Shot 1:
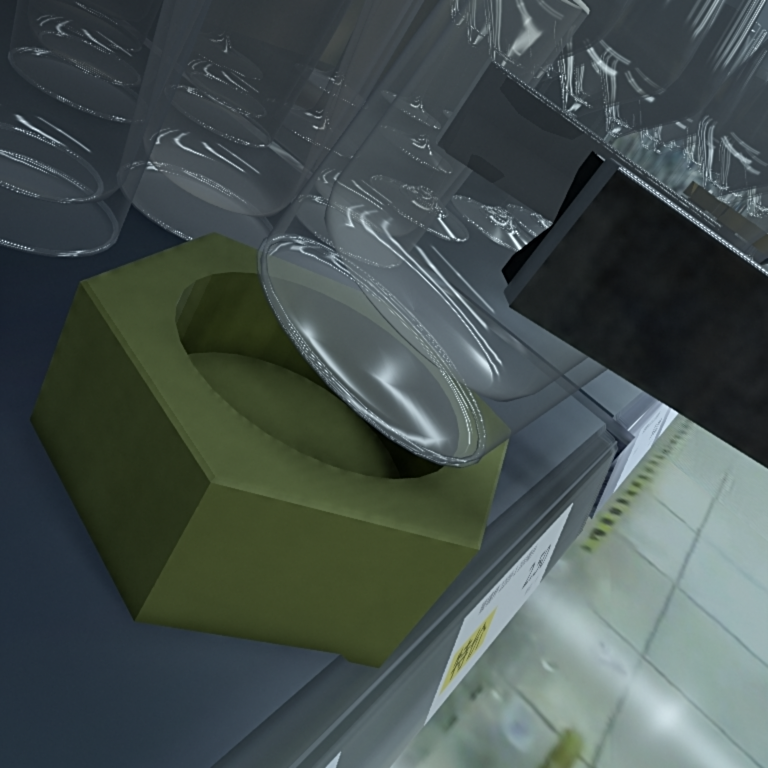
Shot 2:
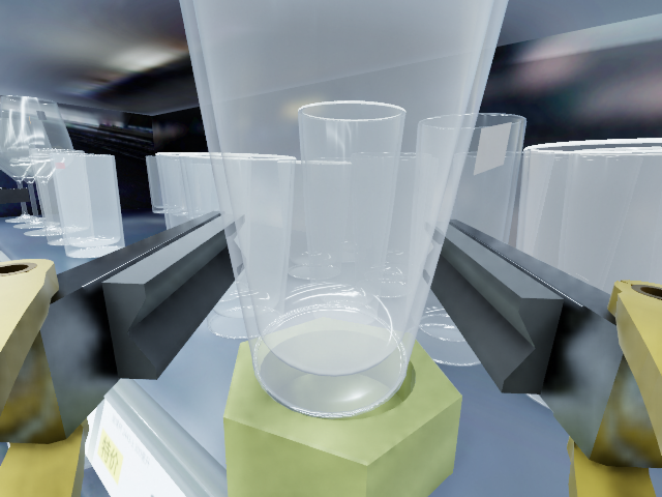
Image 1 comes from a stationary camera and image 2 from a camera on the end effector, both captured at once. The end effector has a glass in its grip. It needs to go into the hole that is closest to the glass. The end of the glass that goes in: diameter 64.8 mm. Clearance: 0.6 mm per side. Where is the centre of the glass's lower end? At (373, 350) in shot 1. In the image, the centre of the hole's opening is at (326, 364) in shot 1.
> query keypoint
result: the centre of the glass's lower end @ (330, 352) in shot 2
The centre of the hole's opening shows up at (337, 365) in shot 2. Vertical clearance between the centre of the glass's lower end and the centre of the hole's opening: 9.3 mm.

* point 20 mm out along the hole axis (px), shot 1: (371, 288)
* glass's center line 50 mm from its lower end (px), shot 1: (559, 169)
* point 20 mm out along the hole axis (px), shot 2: (338, 322)
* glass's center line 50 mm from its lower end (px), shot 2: (333, 243)
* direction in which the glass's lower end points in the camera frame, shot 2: [-0.03, 0.89, 0.45]
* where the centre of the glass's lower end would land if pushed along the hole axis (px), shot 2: (329, 373)
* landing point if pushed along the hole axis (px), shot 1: (352, 383)

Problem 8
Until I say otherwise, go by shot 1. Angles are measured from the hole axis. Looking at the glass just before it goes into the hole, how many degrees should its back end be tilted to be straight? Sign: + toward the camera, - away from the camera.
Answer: +4°

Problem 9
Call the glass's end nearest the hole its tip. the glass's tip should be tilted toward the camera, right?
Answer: no

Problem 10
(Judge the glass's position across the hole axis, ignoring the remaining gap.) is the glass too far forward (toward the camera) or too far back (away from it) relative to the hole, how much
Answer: too far forward, 2 mm

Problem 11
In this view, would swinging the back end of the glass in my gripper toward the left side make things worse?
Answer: No

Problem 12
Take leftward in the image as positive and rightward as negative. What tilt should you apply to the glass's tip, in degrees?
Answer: -13°

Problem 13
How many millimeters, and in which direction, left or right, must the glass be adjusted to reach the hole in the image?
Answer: 7 mm, left

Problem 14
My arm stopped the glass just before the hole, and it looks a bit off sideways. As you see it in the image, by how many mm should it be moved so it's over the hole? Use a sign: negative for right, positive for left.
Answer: +7 mm

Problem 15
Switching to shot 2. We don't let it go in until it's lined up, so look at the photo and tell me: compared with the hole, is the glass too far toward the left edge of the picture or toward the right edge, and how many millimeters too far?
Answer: Toward the left edge, 3 mm

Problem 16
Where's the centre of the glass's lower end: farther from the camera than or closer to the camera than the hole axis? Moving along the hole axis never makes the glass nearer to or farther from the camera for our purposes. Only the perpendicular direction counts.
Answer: closer
